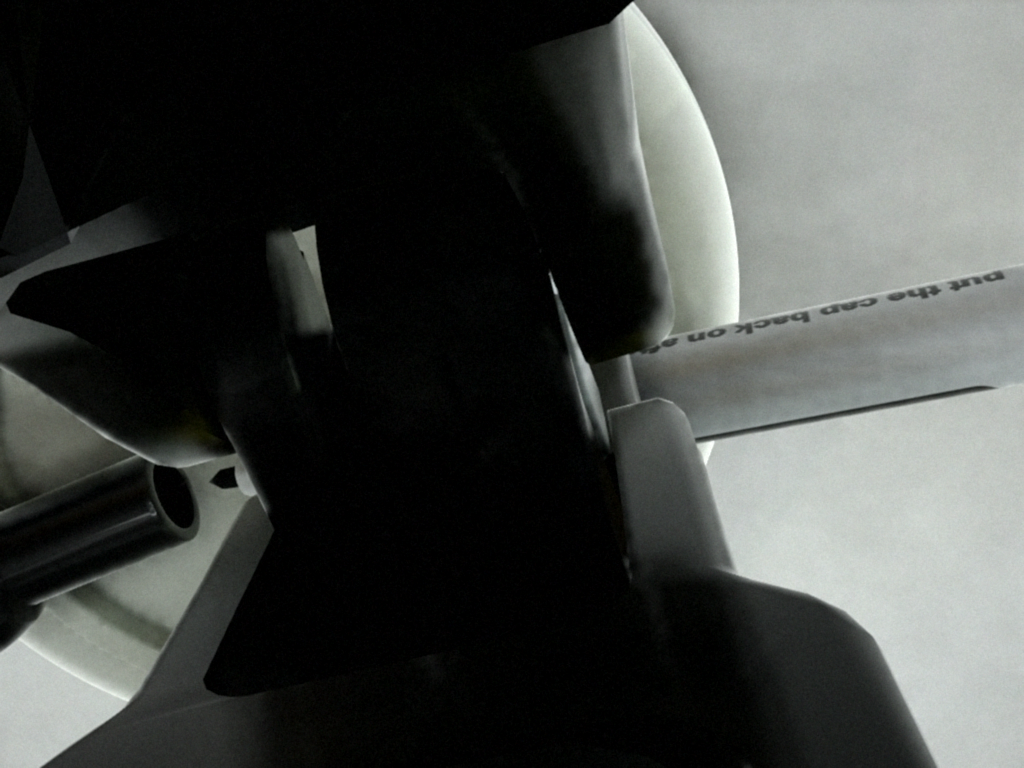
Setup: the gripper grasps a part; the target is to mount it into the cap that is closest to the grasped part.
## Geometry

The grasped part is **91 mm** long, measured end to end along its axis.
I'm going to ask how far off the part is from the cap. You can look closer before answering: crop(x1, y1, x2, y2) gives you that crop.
crop(120, 380, 280, 540)
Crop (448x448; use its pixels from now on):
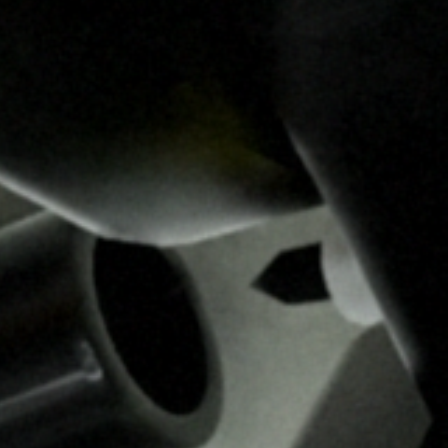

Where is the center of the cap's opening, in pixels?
[151, 319]

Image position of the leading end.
[247, 285]

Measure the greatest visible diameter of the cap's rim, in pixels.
206 px

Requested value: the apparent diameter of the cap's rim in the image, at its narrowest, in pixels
89 px

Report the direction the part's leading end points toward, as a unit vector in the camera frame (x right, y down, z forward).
[-0.95, 0.19, 0.24]

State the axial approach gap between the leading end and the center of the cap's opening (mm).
5 mm

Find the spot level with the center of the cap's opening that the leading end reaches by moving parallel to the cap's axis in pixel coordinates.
[132, 333]

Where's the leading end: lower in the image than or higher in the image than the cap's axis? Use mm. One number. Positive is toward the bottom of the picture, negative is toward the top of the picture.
0

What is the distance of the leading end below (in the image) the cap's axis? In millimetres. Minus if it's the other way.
0

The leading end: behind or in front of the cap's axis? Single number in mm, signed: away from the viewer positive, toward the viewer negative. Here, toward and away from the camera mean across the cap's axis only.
-2

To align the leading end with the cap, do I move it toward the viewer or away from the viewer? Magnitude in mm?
away, 2 mm

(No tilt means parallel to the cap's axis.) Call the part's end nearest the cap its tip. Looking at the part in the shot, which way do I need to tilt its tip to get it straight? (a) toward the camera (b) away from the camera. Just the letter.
a

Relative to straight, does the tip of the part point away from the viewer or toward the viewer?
away

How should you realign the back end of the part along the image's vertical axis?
Tilt it up

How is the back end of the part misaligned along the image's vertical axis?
Tilted down
